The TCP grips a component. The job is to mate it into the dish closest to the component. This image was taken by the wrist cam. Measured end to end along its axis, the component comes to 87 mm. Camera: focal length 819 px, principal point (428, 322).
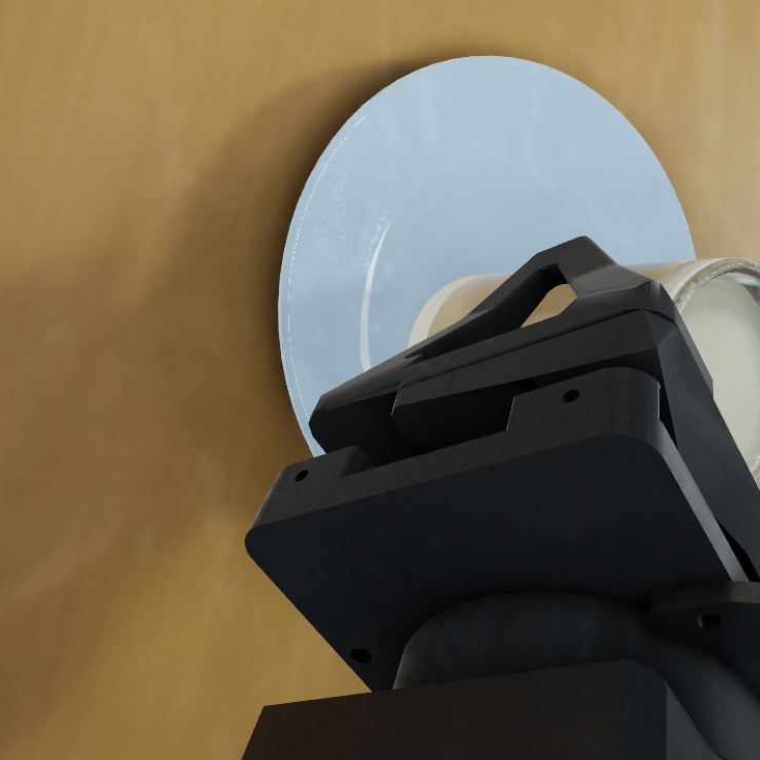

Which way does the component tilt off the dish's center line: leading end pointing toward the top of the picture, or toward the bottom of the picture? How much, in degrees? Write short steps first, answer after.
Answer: Leading end at (470, 358)
50 mm back along its center line: (602, 375)
If it were straight, that would be at (590, 360)
The difference has a component of 15.3 px toward the bottom of the picture
At about 4.22 px/mm, that's 15.3 / 4.22 = 3.6 mm
Its back end leans asin(3.6 / 50) = 4° that way, so its leading end points toward the top of the picture
Answer: 4 degrees up

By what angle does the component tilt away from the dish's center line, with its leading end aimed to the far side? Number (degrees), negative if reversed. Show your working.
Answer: Leading end at (470, 358)
50 mm back along its center line: (602, 375)
If it were straight, that would be at (590, 360)
The difference has a component of 13.3 px to the far side
At about 3.16 px/mm, that's 13.3 / 3.16 = 4.2 mm
Its back end leans asin(4.2 / 50) = 5° that way, so its leading end points to the near side
Answer: -5

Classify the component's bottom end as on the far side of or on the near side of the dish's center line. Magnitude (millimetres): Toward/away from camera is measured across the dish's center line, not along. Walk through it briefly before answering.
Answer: Leading end at (470, 358), dish at (525, 313)
Gap along the axis ≈ 2.5 mm
Pushed straight in, it lands at (466, 357)
Its miss has a component of 60.6 px to the near side
Scale that way ≈ 2.73 px/mm
Offset = 60.6 / 2.73 = 22.2 mm
Answer: 22.2 mm to the near side

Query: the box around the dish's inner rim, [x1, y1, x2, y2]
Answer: [294, 64, 695, 564]

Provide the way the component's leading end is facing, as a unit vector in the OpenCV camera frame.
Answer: [-0.59, -0.05, 0.81]

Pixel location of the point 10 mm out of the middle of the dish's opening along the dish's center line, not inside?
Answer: (547, 312)
